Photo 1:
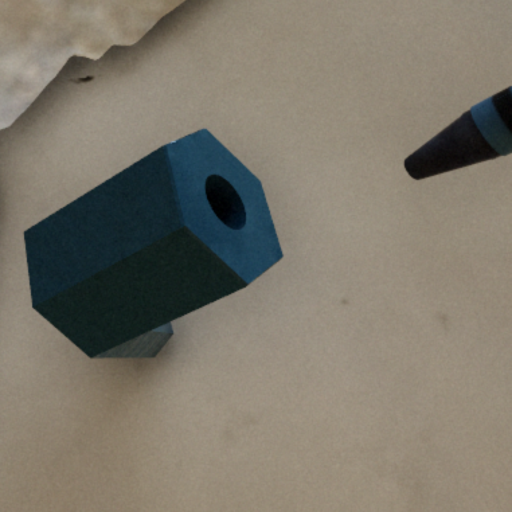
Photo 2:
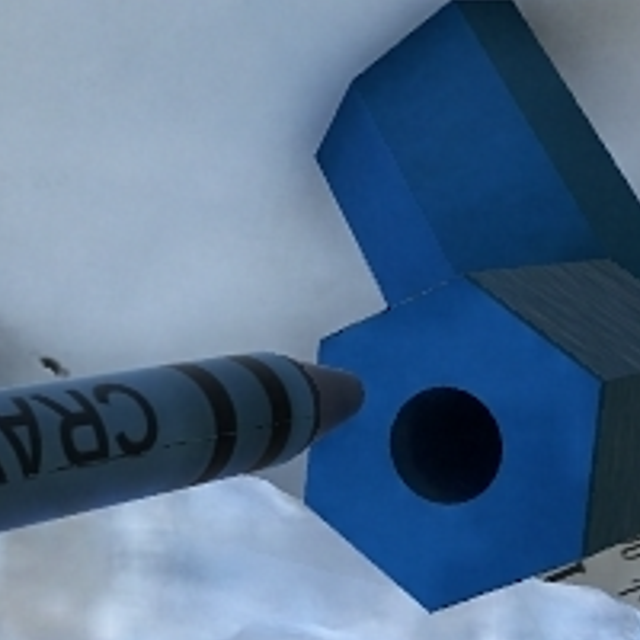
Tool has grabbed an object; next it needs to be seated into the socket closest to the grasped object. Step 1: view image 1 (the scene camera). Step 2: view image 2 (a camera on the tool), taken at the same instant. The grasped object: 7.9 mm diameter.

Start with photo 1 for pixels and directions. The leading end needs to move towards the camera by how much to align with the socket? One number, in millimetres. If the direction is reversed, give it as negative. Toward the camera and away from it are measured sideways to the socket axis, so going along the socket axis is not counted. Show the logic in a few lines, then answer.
Photo 1: leading end at (409, 170), socket at (225, 201)
Photo 2: leading end at (345, 393), socket at (445, 445)
Let g be the gap along the axis, d the offset away from photo 1's camera, and s the offset downward in photo 1
s ≈ 8.5 mm
In photo 1 it looks 25.6 mm out along the axis: 0.87 g + 0.5 d - 0.02 s = 25.6
In photo 2 it looks -5.4 mm across the axis (down is positive): -0.83 d - 0.56 s = -5.4
Solving: g = 29.2 mm, d = 0.8 mm
So: 0.8
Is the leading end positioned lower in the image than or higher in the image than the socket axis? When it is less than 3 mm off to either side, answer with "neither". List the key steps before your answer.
Leading end at (409, 170), socket at (225, 201)
Gap along the axis ≈ 29.2 mm
Pushed straight in, it lands at (253, 246)
Its miss has a component of 52.7 px toward the bottom of the picture
Scale that way ≈ 6.24 px/mm
Offset = 52.7 / 6.24 = 8.4 mm
So: lower
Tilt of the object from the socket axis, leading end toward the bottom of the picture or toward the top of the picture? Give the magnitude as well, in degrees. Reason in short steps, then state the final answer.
Leading end at (409, 170)
10 mm back along its center line: (472, 139)
If it were straight, that would be at (472, 139)
The difference has a component of 0.8 px toward the top of the picture
At about 7.53 px/mm, that's 0.8 / 7.53 = 0.1 mm
Its back end leans asin(0.1 / 10) = 1° that way, so its leading end points toward the bottom of the picture
So: 1 degree down
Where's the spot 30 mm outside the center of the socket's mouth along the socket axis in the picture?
(380, 118)
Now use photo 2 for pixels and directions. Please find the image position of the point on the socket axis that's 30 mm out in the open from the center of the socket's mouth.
(282, 488)
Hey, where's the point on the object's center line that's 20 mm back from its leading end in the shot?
(205, 420)
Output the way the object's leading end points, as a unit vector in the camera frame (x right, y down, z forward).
[0.60, -0.08, 0.79]
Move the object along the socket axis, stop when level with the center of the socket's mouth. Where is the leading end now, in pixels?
(498, 364)
